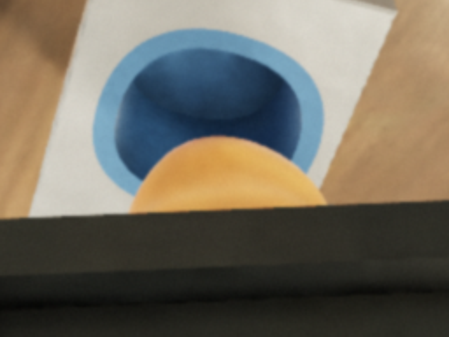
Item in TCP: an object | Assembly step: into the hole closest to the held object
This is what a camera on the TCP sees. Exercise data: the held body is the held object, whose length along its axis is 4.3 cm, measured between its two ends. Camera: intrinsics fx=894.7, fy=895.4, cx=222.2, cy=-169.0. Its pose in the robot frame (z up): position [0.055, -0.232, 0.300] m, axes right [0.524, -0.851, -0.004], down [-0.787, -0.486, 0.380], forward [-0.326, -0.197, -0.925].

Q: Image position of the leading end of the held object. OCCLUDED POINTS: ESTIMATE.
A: (226, 229)
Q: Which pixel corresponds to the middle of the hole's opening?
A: (207, 128)
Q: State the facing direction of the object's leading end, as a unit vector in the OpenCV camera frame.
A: [0.00, -0.16, 0.99]
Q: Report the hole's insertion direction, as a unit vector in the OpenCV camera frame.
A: [0.00, -0.38, 0.92]
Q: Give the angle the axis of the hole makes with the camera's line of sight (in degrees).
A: 41°
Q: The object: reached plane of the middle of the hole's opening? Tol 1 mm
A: no
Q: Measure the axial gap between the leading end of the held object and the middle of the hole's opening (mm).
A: 27.0 mm
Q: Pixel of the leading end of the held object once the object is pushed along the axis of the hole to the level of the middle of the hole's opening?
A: (226, 127)
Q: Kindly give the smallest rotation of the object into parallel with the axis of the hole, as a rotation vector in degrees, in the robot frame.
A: [7, -11, 0]
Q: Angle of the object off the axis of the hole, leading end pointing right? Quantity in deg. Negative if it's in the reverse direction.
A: 0
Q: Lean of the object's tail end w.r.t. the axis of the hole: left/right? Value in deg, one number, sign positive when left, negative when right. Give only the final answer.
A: 0
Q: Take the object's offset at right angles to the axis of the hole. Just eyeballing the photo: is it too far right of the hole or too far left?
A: It's too far right.
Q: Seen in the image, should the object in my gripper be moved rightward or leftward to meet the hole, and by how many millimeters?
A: Leftward, 3.8 mm
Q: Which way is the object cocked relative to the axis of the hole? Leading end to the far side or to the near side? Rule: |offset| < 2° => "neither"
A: far side
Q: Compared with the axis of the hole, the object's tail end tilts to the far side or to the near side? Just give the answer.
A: near side
